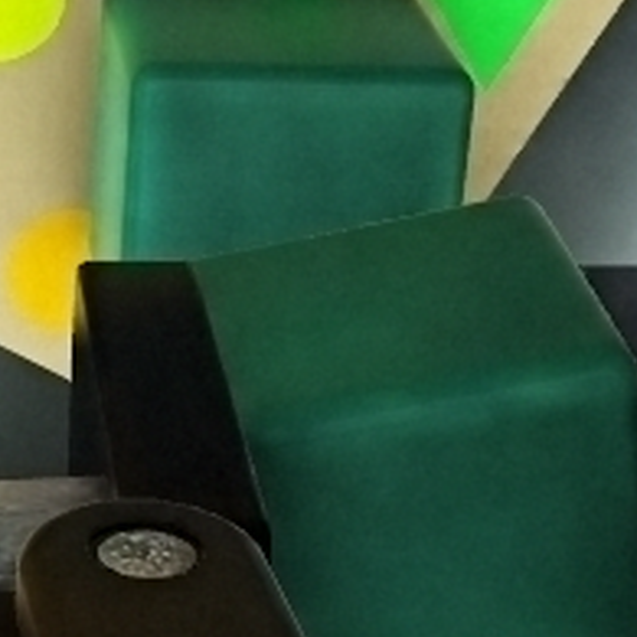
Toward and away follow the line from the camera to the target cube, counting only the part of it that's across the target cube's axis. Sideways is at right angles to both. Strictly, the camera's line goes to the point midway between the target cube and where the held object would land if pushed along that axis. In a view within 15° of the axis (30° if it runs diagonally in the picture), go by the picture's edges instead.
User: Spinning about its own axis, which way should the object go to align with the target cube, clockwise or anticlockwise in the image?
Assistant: It should go clockwise.
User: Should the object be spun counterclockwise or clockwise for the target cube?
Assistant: Clockwise
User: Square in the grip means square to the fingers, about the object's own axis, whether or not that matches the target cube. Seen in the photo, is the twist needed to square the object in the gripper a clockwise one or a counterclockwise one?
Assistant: It's a clockwise twist.
